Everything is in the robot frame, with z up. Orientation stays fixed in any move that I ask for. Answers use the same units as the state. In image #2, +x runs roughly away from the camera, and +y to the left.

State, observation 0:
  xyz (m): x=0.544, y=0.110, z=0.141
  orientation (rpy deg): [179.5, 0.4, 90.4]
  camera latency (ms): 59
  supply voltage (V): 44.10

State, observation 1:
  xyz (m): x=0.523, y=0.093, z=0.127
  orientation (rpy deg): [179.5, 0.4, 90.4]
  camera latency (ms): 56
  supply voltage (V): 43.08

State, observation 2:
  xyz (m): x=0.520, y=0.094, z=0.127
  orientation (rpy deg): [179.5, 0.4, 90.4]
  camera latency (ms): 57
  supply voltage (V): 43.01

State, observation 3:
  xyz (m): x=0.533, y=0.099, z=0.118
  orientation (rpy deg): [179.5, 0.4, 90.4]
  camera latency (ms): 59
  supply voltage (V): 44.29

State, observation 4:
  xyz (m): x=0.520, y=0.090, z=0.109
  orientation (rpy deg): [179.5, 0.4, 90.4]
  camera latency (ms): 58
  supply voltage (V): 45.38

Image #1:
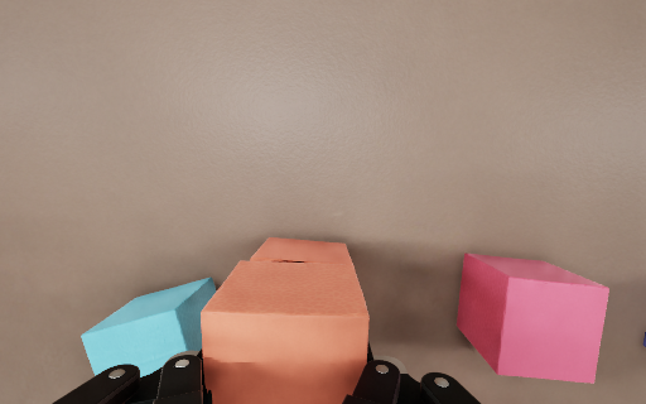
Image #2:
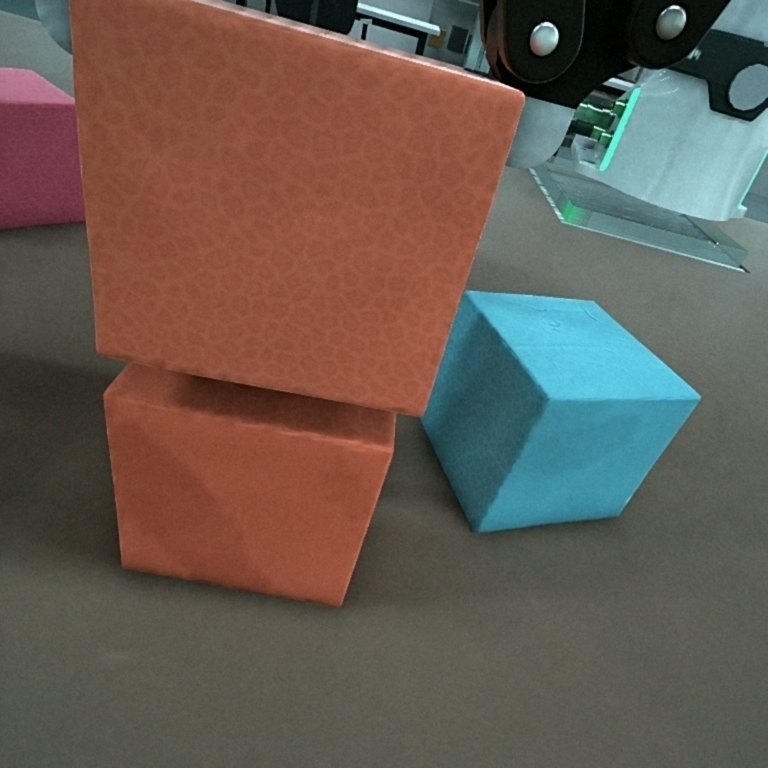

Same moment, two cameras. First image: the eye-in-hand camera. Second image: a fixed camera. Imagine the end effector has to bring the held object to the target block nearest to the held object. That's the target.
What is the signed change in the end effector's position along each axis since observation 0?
x=-0.024, y=-0.020, z=-0.032

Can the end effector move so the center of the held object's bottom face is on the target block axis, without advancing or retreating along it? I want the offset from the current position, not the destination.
x=0.005, y=-0.001, z=0.000

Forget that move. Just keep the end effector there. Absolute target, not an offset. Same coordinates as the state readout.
x=0.520, y=0.090, z=0.109
